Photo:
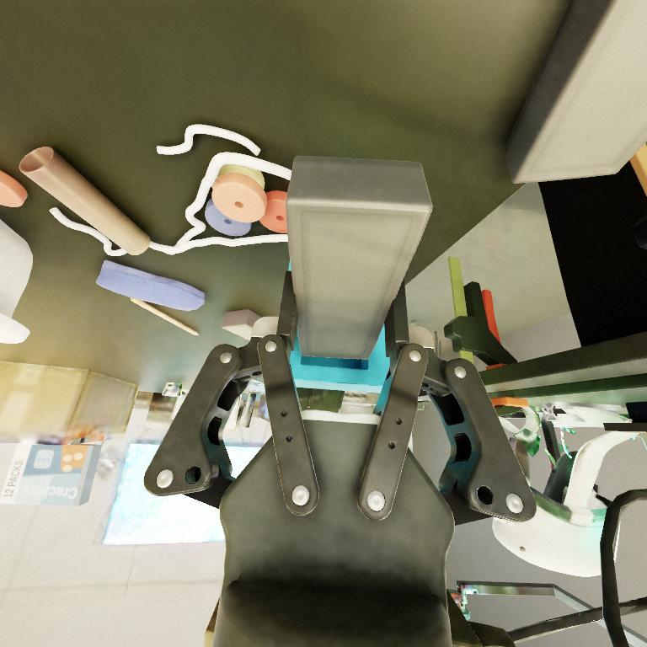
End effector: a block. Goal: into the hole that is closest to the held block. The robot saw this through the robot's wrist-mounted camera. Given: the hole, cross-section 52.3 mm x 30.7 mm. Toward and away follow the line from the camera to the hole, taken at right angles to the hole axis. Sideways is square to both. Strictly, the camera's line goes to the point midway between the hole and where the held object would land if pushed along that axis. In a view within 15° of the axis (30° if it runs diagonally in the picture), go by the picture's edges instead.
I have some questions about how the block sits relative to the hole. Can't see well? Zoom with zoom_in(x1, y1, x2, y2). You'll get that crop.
zoom_in(230, 160, 490, 420)
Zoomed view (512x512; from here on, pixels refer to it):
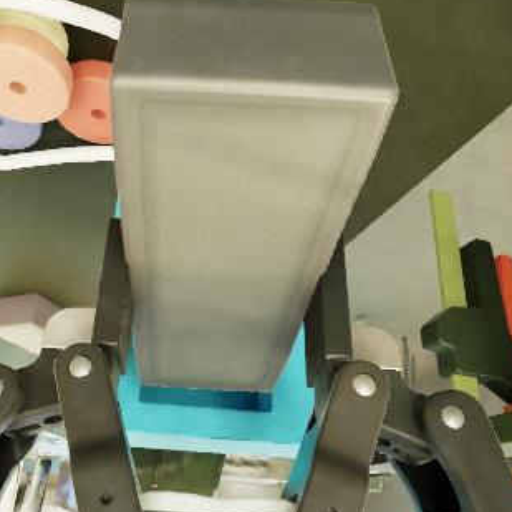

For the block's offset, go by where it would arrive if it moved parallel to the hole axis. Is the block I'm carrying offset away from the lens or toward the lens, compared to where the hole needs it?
It's offset away from the lens.

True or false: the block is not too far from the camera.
False

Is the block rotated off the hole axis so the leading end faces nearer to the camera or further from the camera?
nearer

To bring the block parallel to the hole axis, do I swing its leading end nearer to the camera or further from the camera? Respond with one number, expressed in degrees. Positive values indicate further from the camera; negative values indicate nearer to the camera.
8

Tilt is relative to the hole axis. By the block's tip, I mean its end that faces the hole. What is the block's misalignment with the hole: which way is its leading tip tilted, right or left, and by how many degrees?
Right, 8 degrees

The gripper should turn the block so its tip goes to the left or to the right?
So the tip goes to the left.

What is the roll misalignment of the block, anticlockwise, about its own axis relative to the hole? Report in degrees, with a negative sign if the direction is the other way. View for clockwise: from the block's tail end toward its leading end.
0

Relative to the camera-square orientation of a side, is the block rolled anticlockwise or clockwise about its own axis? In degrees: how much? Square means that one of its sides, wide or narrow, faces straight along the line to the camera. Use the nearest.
anticlockwise, 6°
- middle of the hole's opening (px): [207, 369]
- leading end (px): [206, 355]
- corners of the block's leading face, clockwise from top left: [145, 319], [269, 326], [272, 394], [139, 387]
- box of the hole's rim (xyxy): [137, 327, 272, 413]
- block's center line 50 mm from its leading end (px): [217, 279]
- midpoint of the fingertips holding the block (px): [223, 236]
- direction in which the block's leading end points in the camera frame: [-0.03, 0.52, 0.85]
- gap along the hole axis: 6.6 mm
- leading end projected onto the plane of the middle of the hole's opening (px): [204, 360]
